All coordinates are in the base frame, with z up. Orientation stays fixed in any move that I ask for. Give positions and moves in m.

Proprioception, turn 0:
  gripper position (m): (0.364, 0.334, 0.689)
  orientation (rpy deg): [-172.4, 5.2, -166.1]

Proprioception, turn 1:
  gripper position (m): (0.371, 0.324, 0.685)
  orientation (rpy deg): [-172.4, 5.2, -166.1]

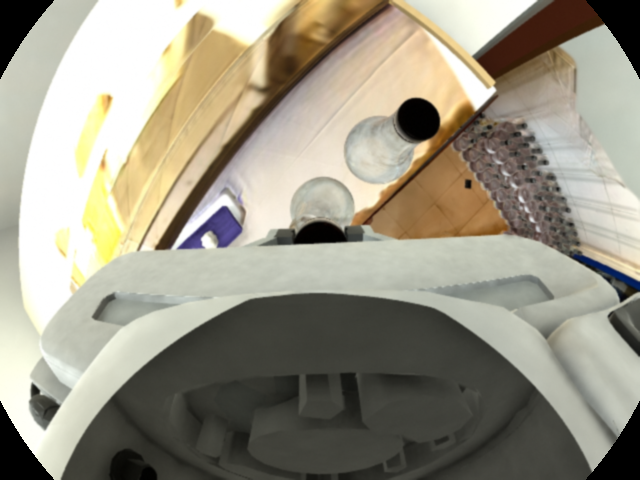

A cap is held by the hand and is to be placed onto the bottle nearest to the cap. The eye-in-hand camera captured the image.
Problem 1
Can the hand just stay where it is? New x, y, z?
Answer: (0.371, 0.324, 0.685)
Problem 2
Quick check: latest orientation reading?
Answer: [-172.4, 5.2, -166.1]
